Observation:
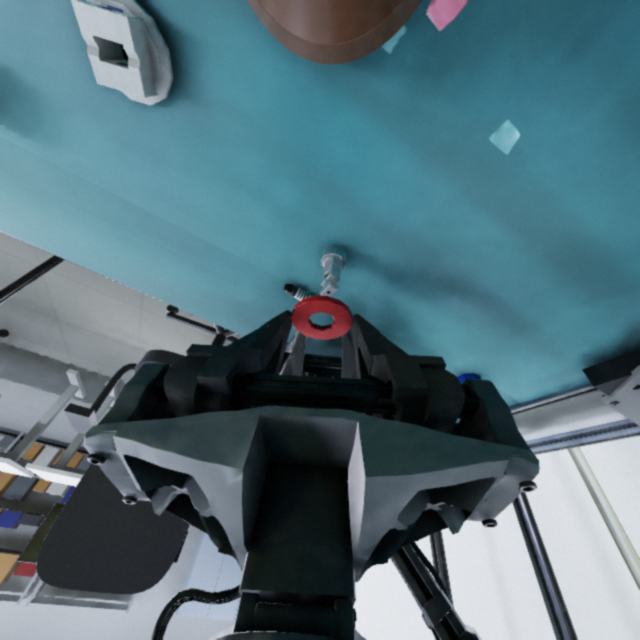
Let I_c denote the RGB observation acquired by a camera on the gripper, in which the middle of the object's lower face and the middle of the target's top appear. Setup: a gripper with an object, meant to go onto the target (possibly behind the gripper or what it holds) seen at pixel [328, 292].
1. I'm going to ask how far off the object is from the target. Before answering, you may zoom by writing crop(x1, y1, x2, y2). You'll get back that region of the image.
crop(260, 250, 370, 360)
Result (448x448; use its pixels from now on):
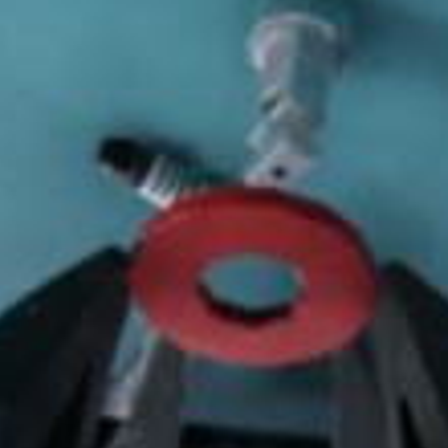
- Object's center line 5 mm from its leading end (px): [251, 293]
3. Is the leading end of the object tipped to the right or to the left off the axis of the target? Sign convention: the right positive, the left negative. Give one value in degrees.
-3
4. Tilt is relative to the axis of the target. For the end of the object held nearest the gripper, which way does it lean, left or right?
right
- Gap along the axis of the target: 2.51 cm
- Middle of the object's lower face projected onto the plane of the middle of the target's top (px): [267, 179]
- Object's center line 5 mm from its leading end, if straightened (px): [249, 292]
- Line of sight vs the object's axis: 49°
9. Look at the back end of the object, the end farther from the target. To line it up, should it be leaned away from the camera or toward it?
Toward it
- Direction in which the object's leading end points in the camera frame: [0.07, -0.76, 0.64]
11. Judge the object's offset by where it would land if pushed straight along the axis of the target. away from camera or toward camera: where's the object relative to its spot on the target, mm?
away from camera, 2.2 mm
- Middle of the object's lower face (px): [252, 272]
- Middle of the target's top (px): [279, 172]
